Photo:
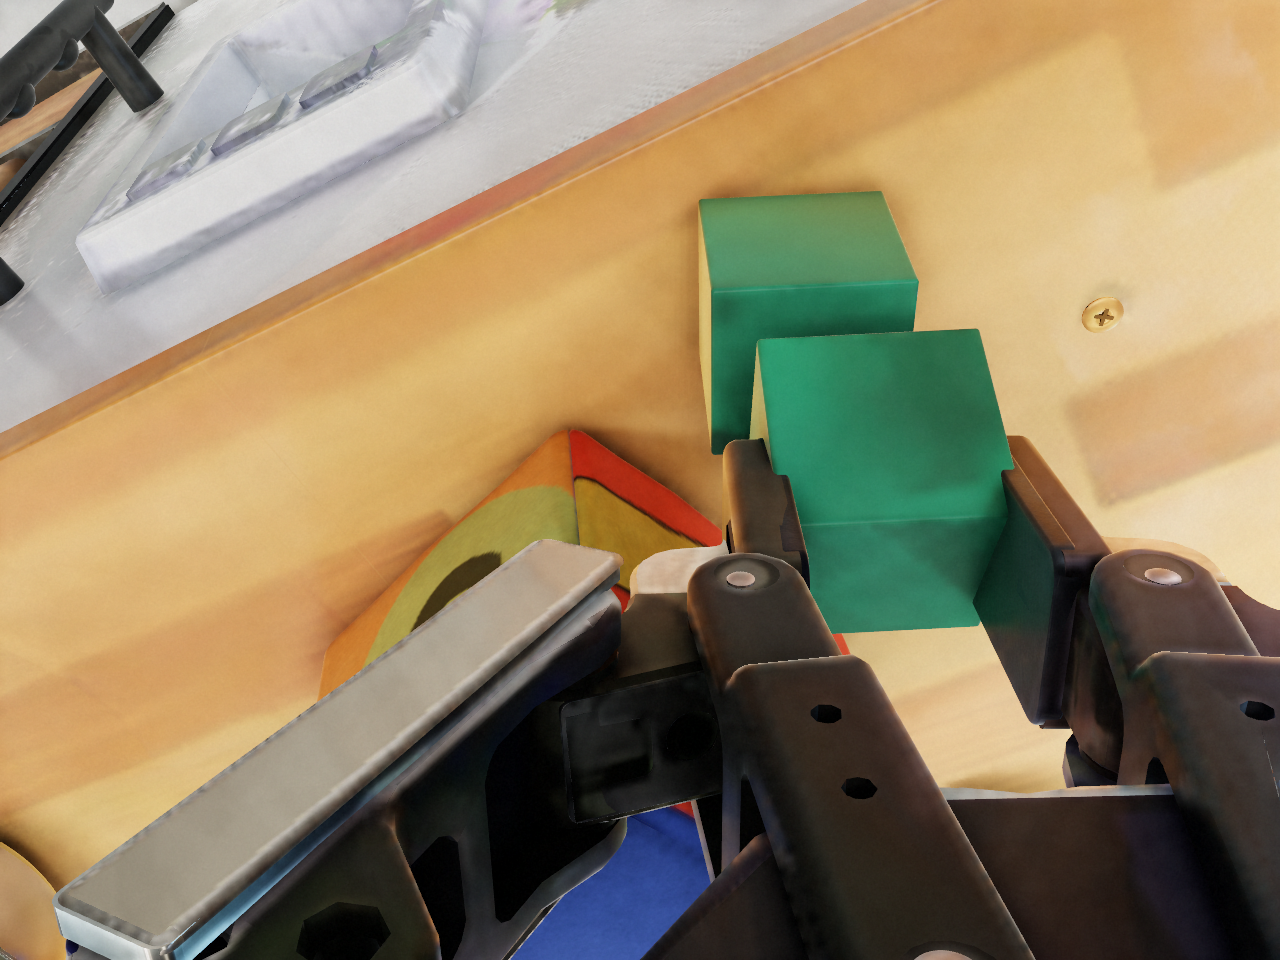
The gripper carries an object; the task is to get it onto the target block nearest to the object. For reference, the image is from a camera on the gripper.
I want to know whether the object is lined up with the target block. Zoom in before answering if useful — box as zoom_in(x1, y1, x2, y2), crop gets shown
zoom_in(590, 140, 1100, 650)
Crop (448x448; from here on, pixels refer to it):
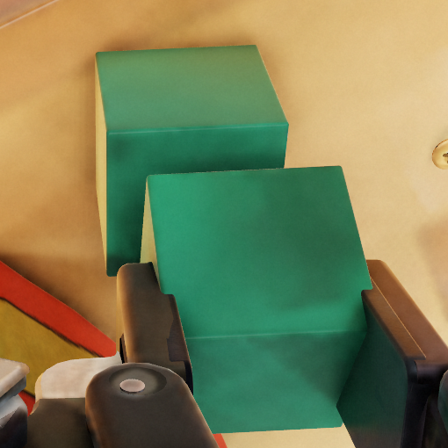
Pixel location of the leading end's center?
x=233, y=228
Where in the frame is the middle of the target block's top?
x=193, y=204
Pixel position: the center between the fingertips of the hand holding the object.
x=247, y=312
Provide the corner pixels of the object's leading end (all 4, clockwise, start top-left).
x=146, y=173, x=342, y=163, x=309, y=275, x=137, y=284
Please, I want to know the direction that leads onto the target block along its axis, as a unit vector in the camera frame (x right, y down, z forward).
[-0.03, -0.62, 0.79]
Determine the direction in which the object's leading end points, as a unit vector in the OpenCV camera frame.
[-0.04, -0.83, 0.56]
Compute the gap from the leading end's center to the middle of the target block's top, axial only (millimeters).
9.3 mm
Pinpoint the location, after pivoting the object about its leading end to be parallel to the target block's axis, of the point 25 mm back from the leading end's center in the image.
x=261, y=327
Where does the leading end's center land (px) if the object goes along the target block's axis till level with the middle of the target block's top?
x=224, y=196
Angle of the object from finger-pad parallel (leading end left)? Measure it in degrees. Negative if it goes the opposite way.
+2
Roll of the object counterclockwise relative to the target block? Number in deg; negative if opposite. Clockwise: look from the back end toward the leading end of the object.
0
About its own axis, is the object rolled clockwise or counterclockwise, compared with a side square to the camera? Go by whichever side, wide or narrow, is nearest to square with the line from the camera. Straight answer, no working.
clockwise
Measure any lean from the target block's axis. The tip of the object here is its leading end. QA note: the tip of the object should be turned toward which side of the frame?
Left
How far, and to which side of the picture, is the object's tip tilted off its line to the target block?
4° to the right
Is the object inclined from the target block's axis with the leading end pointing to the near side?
yes
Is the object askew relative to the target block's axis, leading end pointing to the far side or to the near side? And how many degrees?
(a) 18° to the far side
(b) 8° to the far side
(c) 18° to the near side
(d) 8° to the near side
c
